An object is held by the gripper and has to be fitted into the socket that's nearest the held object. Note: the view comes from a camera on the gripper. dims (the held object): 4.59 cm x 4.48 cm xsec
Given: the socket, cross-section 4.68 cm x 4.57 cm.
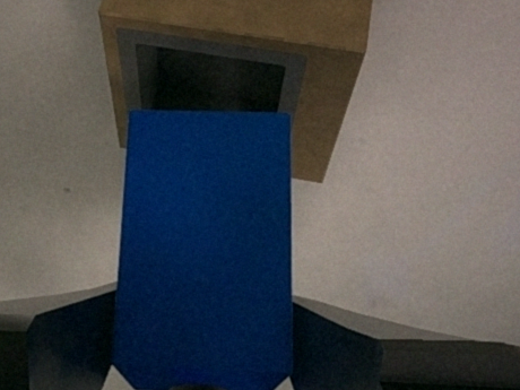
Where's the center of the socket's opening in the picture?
(207, 103)
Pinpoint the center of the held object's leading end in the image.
(208, 143)
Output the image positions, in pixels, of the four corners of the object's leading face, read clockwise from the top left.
(128, 109), (291, 112), (274, 171), (142, 168)
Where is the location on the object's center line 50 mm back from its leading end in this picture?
(203, 304)
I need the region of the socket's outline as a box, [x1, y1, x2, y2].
[134, 42, 286, 154]
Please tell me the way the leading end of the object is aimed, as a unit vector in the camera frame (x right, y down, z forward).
[0.05, -0.95, 0.30]
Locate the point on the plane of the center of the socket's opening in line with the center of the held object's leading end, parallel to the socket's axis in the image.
(219, 96)
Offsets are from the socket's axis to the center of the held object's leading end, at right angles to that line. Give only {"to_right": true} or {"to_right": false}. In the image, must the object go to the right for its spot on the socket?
{"to_right": false}
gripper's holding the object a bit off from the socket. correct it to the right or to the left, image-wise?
to the left
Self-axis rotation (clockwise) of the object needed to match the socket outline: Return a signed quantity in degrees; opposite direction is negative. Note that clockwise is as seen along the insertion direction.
0
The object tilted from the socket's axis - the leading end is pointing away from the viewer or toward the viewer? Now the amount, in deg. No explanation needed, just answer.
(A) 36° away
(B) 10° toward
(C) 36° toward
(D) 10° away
B
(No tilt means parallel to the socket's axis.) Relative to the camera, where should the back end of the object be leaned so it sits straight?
Toward the camera
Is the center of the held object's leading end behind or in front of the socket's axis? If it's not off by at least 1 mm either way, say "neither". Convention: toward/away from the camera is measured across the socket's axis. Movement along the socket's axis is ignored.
In front
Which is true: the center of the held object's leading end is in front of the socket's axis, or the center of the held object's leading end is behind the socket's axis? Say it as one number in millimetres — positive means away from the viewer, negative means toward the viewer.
-5.0
